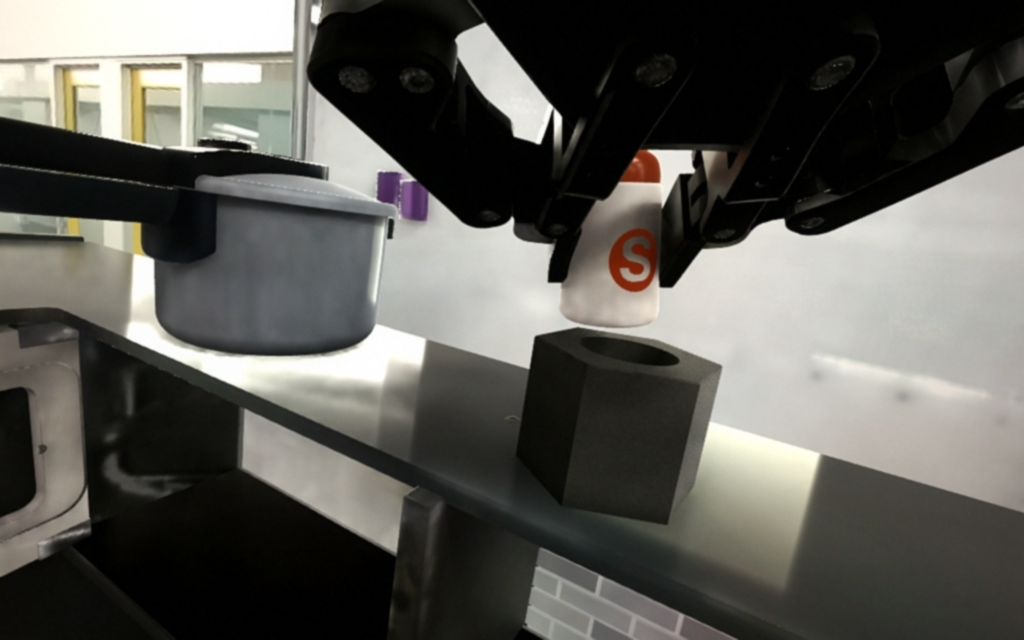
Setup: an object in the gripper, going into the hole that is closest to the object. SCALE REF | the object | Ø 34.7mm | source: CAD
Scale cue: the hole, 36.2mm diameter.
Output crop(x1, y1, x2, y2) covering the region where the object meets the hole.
crop(470, 190, 720, 440)
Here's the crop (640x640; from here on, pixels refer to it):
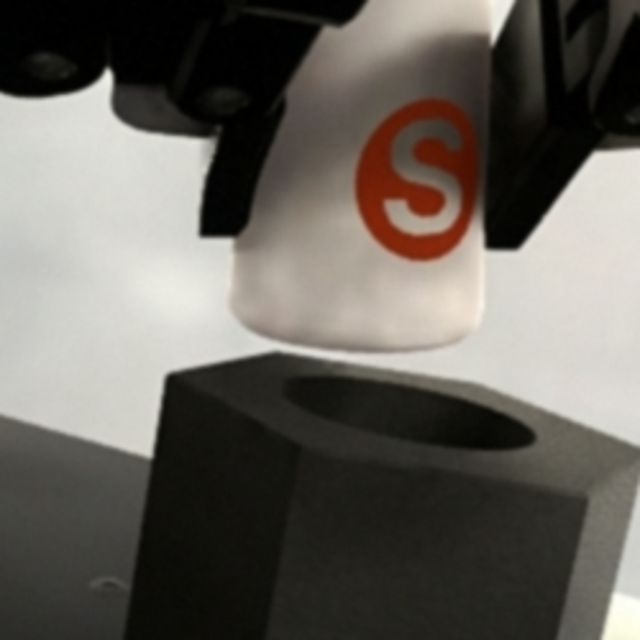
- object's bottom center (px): x=351, y=326
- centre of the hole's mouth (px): x=404, y=409
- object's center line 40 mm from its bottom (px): x=369, y=32
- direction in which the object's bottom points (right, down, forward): [-0.01, 0.97, 0.25]
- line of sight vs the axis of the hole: 78°
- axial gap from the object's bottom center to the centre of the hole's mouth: 10.7 mm
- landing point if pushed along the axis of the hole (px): x=337, y=400
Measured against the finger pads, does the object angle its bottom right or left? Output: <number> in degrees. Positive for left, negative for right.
-1
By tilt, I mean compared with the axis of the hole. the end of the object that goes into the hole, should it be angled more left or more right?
left
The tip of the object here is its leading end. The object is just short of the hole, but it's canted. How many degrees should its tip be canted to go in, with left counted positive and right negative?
+7°
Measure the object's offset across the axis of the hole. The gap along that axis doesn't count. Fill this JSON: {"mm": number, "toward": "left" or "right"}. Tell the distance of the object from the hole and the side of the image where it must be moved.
{"mm": 9.4, "toward": "right"}
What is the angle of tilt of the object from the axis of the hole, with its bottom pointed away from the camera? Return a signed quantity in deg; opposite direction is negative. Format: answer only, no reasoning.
+5
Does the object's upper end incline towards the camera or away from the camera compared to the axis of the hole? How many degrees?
towards, 5°
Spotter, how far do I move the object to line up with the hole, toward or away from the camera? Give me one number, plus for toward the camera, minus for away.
-2.8 mm
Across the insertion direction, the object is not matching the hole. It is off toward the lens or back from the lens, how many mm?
Toward the lens, 2.8 mm.
